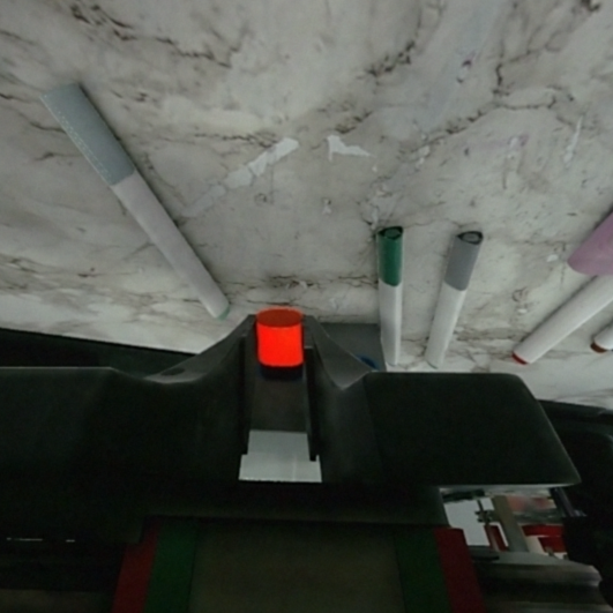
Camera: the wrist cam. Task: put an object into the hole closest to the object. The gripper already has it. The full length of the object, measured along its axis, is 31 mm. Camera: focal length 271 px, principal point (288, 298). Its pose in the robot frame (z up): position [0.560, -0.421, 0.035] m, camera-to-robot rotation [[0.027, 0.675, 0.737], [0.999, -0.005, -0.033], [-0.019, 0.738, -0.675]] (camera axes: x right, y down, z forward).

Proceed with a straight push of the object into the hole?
No. Tilt the object's rear end 6.9° nearer to the camera, pivoting on its leading end. Move the object 3.5 mm nearer to the camera. Then slide it straight in.

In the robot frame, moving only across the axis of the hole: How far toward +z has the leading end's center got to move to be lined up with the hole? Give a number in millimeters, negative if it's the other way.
+3.5

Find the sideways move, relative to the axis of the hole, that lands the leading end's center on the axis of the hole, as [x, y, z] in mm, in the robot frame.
[0.0, 0.1, 3.5]

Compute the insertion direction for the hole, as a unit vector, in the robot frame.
[1.00, 0.00, 0.00]
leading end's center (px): (281, 354)
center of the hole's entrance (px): (282, 366)
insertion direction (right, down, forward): [0.03, 0.68, 0.74]
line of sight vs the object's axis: 37.9°
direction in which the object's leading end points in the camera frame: [0.03, 0.76, 0.65]
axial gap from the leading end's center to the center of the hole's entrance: 8.7 mm
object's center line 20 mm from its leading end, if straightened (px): (280, 334)
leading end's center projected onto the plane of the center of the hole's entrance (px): (282, 361)
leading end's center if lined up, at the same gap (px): (281, 359)
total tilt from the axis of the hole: 6.9°
